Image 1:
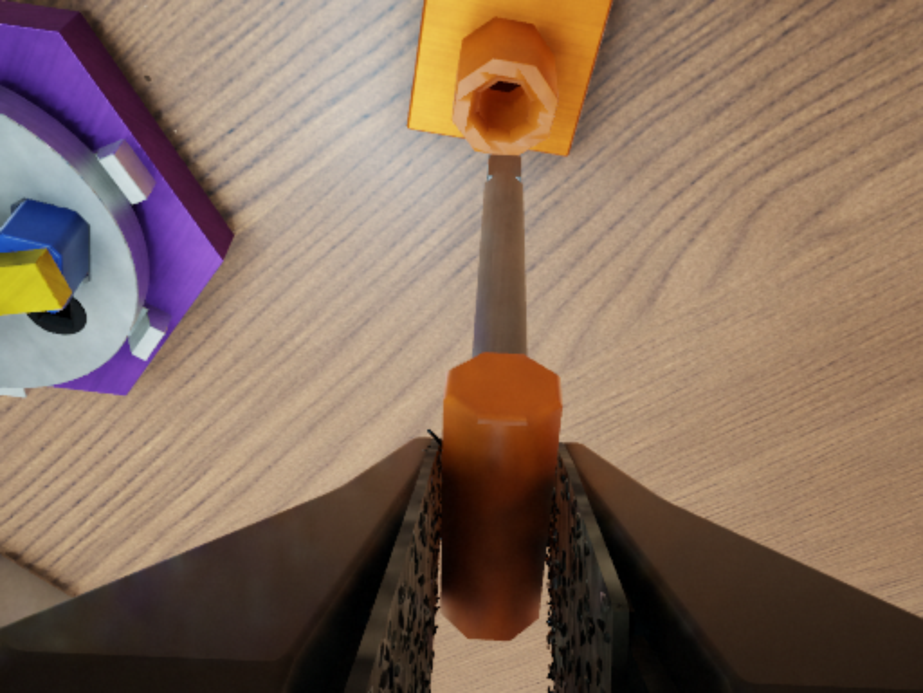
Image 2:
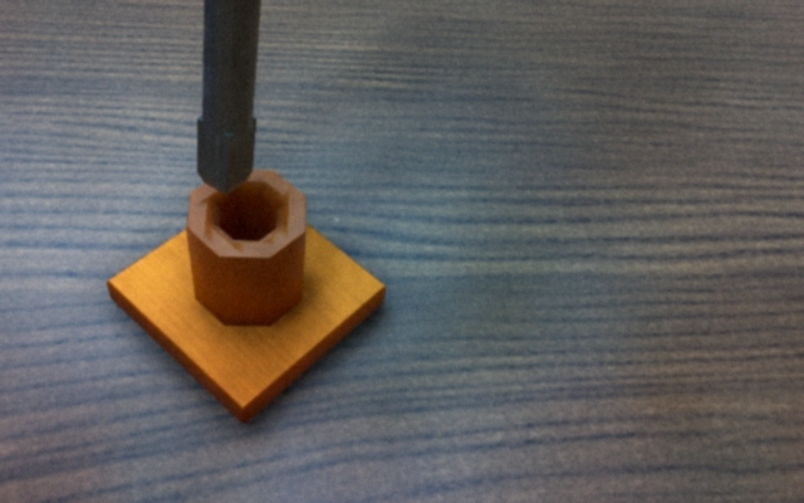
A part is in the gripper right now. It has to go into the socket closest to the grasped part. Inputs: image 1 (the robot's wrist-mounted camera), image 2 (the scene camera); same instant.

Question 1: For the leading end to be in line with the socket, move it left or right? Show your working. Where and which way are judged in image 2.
Leading end at (224, 182), socket at (247, 211)
Gap along the axis ≈ 15.8 mm
Pushed straight in, it lands at (227, 231)
Its miss has a component of 20.9 px left
Scale that way ≈ 4.62 px/mm
Offset = 20.9 / 4.62 = 4.5 mm
Final answer: right

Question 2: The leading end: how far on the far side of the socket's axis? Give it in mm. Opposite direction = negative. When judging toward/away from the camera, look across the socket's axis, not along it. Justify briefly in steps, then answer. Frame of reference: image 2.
Image 2: leading end at (224, 182), socket at (247, 211)
Image 1: leading end at (504, 166), socket at (504, 110)
Let g be the gap along the axis, d the offset away from image 2's camera, and s the offset to the right in image 2
s ≈ -4.5 mm
In image 2 it looks 5.9 mm out along the axis: 0.65 g + 0.76 d + 0.02 s = 5.9
In image 1 it looks 13.3 mm out along the axis: 0.43 g - 0.7 d - 0.56 s = 13.3
Solving: g = 15.8 mm, d = -5.7 mm
Final answer: -5.7

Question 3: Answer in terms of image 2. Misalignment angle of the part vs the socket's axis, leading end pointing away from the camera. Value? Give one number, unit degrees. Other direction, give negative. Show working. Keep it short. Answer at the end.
If it were straight, the part would be seen about 42° from end-on
It's seen about 49° from end-on
Its rear end leans 49 - 42 = 7° farther from the camera, so its leading end points closer to the camera
Final answer: -7

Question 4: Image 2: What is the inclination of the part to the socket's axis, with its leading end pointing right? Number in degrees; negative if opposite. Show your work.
Leading end at (224, 182)
30 mm back along its center line: (229, 53)
If it were straight, that would be at (216, 64)
The difference has a component of 13.6 px right
At about 5.89 px/mm, that's 13.6 / 5.89 = 2.3 mm
Its rear end leans asin(2.3 / 30) = 4° that way, so its leading end points left
Final answer: -4
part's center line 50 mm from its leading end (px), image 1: (501, 261)
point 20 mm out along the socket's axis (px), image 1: (504, 148)
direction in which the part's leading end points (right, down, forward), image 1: [0.05, -0.56, 0.83]
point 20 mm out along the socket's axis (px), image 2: (245, 147)
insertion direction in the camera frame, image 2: [-0.13, 0.61, 0.78]
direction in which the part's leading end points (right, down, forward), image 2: [-0.19, 0.69, 0.70]
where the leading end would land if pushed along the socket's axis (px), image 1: (504, 135)

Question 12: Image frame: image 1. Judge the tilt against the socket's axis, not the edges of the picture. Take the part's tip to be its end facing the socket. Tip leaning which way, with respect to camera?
Away from the camera.
